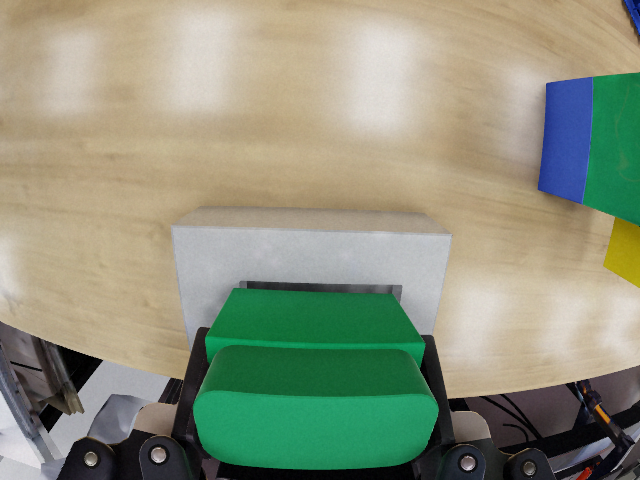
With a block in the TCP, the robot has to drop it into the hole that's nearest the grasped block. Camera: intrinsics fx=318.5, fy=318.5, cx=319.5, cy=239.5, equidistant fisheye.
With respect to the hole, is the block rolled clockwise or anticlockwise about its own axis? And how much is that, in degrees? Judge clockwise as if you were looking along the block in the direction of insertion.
1.1 degrees clockwise
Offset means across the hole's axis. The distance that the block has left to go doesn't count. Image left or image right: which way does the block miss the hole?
Image left
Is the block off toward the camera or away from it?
toward
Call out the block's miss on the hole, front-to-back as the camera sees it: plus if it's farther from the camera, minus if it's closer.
-0.8 mm
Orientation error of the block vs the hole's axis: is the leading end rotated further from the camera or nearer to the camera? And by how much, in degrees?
5.0 degrees further
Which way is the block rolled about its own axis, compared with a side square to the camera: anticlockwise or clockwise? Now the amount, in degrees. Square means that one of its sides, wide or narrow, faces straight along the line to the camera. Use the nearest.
4.4 degrees clockwise
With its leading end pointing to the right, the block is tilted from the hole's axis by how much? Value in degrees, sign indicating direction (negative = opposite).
-1.3
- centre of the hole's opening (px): (320, 320)
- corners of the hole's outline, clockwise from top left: (239, 280), (403, 284), (391, 351), (244, 348)
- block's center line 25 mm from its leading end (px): (313, 363)
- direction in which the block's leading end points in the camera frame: [-0.04, -0.23, 0.97]
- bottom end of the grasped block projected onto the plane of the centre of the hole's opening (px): (312, 318)
